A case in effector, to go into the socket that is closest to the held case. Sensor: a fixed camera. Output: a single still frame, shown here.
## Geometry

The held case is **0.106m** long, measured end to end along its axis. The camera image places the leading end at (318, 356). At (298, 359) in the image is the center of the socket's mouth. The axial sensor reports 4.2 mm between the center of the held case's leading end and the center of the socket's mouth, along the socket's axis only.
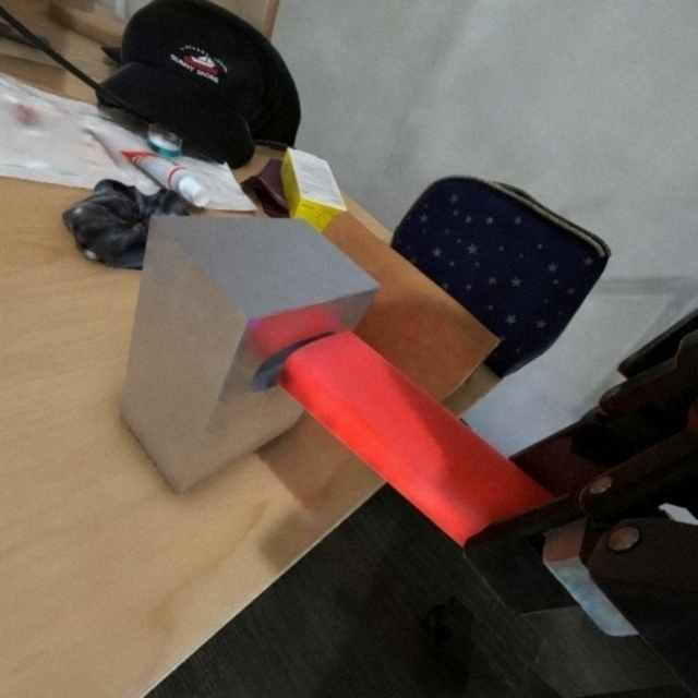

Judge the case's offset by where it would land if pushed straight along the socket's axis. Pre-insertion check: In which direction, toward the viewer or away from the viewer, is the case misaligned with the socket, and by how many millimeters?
Away from the viewer, 2.2 mm
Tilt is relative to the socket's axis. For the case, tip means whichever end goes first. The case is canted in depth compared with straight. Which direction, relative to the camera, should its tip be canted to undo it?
Toward the camera
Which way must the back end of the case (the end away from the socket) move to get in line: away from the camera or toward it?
Away from the camera
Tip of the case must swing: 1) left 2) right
2
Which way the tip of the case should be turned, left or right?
It should be turned to the right.
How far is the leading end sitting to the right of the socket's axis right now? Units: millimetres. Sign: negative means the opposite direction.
6.5
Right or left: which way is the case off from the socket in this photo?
It's off to the right.
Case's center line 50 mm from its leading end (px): (419, 441)
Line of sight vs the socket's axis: 69°
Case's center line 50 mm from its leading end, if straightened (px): (412, 450)
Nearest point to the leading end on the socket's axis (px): (305, 367)
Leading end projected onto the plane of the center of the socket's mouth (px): (311, 349)
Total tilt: 7°
